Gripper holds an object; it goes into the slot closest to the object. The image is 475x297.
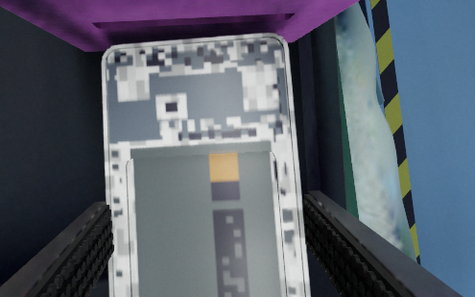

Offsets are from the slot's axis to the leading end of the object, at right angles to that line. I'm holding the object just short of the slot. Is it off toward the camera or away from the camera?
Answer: It's off away from the camera.
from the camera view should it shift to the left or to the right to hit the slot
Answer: to the right
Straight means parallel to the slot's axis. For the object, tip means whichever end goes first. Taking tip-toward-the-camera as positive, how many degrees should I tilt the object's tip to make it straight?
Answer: 5 degrees
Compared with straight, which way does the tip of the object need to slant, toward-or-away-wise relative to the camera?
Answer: Toward the camera
